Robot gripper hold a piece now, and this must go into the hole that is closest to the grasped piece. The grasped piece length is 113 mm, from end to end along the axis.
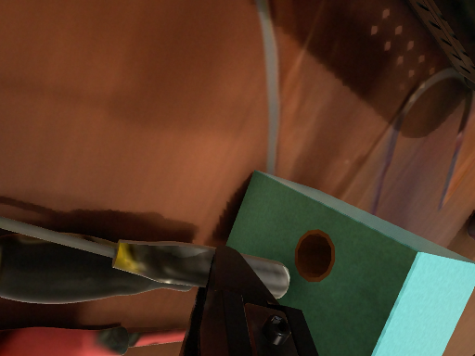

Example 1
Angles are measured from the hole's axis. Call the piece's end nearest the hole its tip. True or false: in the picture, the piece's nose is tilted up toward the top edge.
False

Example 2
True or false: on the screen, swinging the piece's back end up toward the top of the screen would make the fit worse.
True

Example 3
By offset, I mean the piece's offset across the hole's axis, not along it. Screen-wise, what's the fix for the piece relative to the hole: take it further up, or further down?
Take it further up on the screen.

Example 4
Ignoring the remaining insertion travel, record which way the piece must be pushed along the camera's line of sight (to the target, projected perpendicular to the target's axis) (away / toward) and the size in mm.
Toward, 5 mm

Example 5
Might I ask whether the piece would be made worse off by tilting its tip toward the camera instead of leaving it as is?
Yes
